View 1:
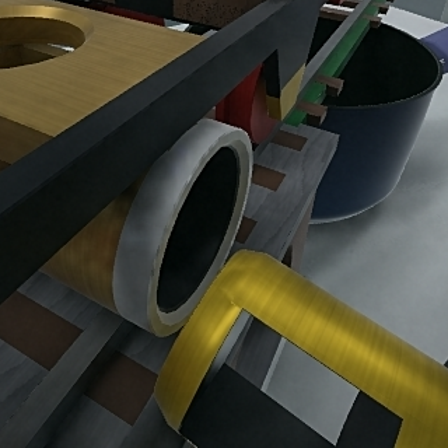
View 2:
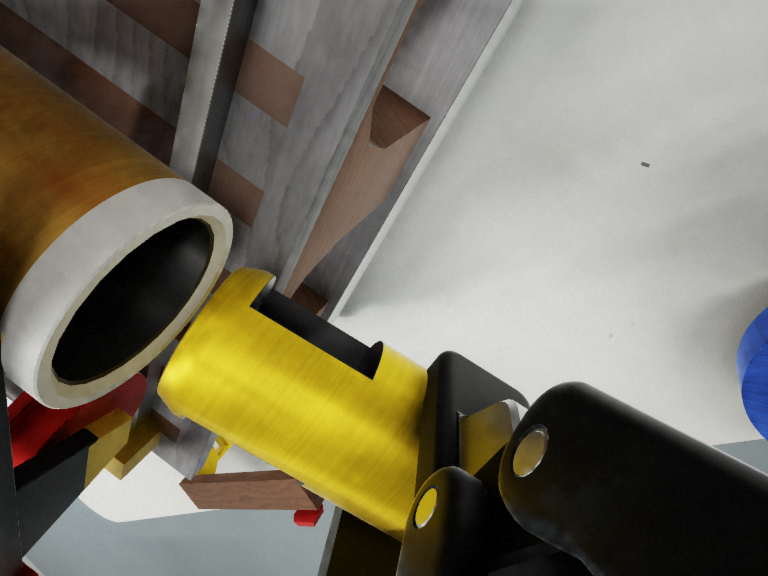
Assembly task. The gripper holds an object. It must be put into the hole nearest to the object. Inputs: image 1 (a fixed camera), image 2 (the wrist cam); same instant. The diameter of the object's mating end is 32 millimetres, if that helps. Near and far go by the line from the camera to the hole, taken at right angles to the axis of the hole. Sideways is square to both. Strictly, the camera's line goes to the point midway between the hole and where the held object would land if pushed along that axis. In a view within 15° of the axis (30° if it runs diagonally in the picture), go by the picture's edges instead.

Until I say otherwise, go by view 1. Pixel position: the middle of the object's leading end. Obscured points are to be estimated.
(202, 318)
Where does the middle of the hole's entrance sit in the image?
(209, 228)
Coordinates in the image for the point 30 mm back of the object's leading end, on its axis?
(354, 428)
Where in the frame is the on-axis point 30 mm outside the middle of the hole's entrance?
(363, 295)
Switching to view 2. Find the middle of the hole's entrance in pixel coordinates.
(147, 306)
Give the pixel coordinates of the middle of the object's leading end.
(202, 328)
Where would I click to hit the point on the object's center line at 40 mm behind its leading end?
(375, 430)
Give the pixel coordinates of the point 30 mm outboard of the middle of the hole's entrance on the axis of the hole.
(294, 413)
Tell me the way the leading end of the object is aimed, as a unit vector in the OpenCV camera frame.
[-0.84, -0.53, -0.12]
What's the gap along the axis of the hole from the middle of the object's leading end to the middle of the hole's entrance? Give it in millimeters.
5.1 mm
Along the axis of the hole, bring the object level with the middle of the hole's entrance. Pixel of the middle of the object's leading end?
(181, 313)
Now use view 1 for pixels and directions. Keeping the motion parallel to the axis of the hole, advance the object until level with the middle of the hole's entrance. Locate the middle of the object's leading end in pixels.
(178, 305)
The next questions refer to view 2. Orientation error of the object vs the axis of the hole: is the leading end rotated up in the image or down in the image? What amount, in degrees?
Down, 5.5°
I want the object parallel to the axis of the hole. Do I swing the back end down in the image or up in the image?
Down
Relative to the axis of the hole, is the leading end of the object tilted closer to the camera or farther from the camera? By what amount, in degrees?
Closer, 8.2°
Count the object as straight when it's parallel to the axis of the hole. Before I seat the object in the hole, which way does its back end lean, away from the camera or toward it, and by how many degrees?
Away from the camera, by 8.2 degrees.
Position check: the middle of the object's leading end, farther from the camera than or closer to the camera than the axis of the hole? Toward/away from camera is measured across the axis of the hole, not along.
Farther
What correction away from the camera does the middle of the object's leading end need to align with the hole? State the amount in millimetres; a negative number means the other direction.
-15.0
